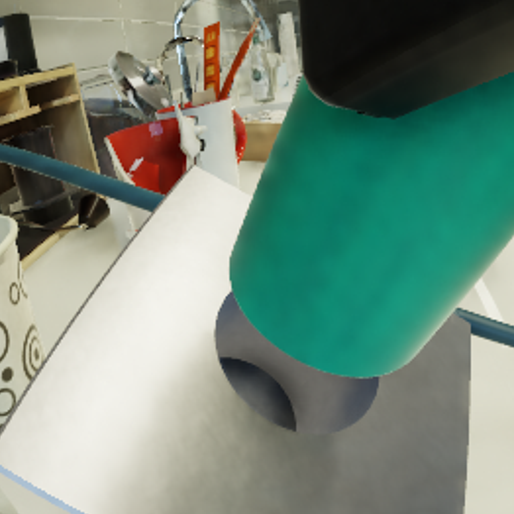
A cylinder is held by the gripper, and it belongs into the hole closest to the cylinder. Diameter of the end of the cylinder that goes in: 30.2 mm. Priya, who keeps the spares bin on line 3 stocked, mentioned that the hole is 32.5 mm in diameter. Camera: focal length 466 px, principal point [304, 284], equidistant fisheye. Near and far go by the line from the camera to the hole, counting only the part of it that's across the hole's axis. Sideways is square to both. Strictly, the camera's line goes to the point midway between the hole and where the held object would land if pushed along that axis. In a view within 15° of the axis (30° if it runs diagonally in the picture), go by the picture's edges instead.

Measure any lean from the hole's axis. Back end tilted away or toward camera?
away

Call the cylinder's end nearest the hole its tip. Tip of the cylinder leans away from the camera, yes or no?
No

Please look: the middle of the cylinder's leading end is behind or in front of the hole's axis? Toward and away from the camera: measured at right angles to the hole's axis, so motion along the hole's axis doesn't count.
in front

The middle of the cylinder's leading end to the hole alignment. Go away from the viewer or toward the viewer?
away

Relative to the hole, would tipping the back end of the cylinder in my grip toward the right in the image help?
Yes

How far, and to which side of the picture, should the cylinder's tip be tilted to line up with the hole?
9° to the left
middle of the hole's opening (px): [303, 347]
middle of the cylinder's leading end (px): [330, 291]
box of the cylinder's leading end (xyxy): [227, 222, 421, 380]
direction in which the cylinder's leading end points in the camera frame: [-0.36, 0.69, 0.63]
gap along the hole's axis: 18.9 mm
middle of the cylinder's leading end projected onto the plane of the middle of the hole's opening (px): [276, 352]
